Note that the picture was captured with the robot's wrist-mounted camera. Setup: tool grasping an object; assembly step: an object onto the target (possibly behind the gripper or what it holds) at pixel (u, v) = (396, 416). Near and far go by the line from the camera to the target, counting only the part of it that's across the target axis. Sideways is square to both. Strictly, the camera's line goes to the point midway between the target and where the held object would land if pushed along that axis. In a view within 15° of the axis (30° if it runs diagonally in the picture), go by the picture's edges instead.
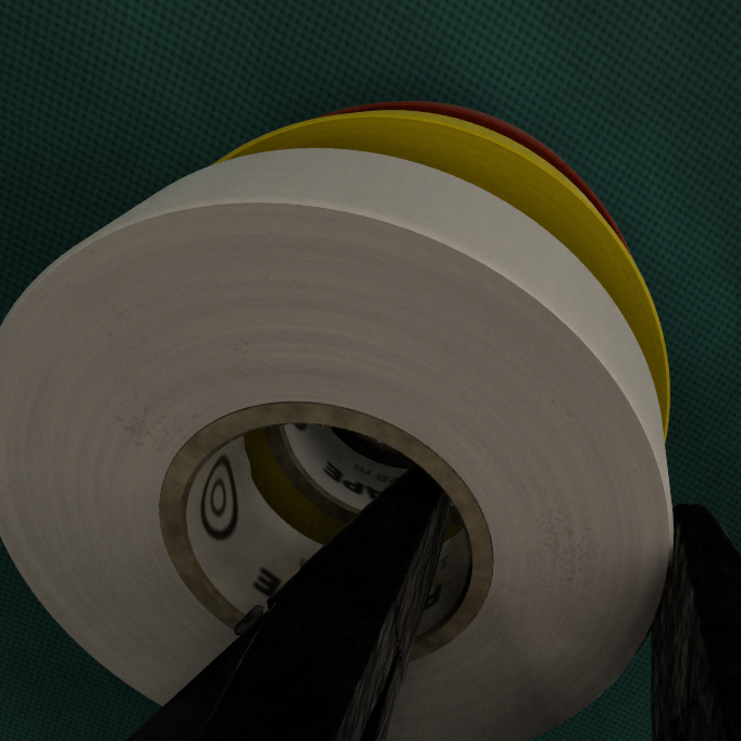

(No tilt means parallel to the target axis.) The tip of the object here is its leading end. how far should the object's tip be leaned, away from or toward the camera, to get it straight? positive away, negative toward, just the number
+11°

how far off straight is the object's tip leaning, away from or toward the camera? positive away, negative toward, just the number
-11°

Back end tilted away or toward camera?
away

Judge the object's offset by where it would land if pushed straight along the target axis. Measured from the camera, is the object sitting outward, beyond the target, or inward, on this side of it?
Outward

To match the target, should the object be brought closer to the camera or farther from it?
Closer

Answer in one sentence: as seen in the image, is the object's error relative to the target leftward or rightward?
Its error is leftward.

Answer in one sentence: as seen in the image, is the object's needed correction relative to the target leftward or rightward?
Its needed correction is rightward.
